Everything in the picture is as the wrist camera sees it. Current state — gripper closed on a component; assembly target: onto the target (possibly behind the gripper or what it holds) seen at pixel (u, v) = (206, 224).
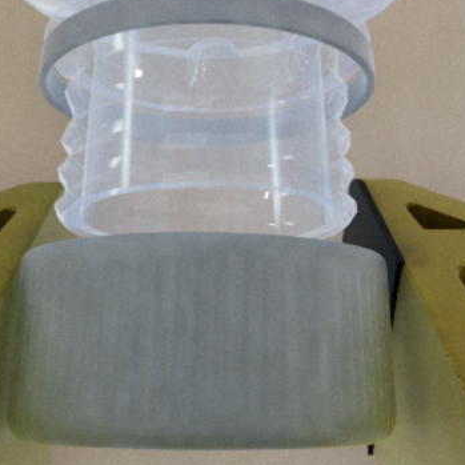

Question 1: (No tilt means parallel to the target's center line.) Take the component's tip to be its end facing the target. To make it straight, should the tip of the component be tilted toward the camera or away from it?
The tip should be tilted 2° away from the camera.
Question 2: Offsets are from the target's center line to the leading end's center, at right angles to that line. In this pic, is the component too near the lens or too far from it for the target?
Too far
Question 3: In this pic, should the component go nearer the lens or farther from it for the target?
Nearer
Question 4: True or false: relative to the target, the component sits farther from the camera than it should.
True
